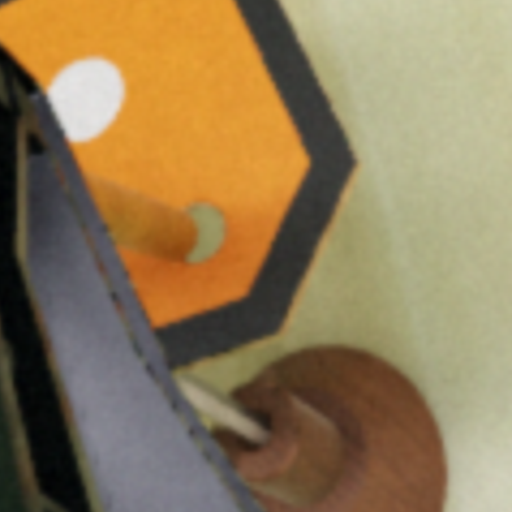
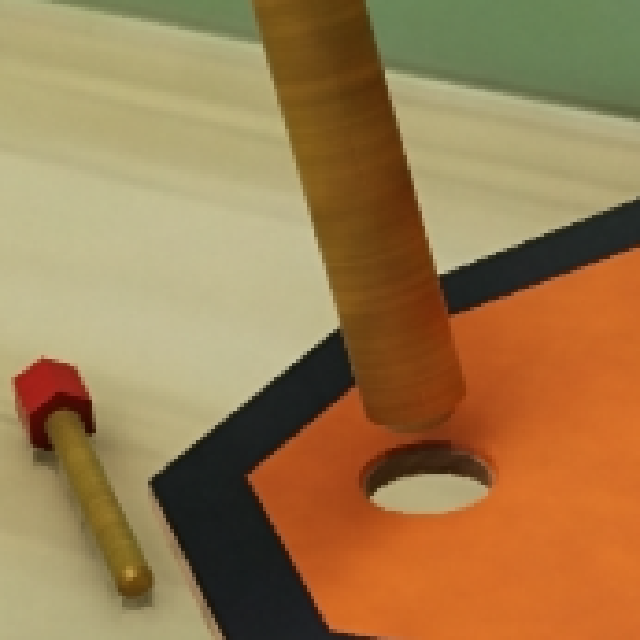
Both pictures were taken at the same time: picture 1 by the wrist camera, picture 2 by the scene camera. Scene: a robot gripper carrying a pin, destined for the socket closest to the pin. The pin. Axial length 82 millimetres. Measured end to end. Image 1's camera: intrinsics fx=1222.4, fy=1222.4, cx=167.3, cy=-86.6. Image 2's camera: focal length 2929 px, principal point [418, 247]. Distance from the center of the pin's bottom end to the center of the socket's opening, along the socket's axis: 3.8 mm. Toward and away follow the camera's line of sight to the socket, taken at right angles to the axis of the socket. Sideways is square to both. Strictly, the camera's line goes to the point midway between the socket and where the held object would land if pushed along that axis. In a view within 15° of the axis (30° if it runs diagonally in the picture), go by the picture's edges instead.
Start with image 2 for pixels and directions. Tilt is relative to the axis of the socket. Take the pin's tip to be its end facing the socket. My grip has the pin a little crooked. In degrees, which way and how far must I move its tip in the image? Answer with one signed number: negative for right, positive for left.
10°
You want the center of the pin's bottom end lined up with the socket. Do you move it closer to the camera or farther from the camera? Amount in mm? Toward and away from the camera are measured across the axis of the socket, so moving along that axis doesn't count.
2.3 mm closer
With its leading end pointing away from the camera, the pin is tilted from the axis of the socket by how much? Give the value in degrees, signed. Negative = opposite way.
-6
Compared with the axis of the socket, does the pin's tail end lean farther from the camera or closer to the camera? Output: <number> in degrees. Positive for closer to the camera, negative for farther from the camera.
-6
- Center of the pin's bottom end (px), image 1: [177, 236]
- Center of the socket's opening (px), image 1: [195, 231]
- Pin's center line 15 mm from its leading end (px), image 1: [138, 223]
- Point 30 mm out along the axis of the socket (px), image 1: [107, 161]
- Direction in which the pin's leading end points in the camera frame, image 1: [0.37, 0.36, 0.86]
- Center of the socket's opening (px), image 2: [428, 477]
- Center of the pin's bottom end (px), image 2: [420, 418]
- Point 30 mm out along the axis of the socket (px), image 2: [403, 113]
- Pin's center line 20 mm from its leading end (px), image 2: [355, 176]
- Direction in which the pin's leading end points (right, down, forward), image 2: [0.24, 0.91, 0.34]
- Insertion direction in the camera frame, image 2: [0.06, 0.90, 0.44]
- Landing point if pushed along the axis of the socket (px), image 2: [423, 461]
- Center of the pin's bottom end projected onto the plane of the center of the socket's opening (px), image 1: [187, 244]
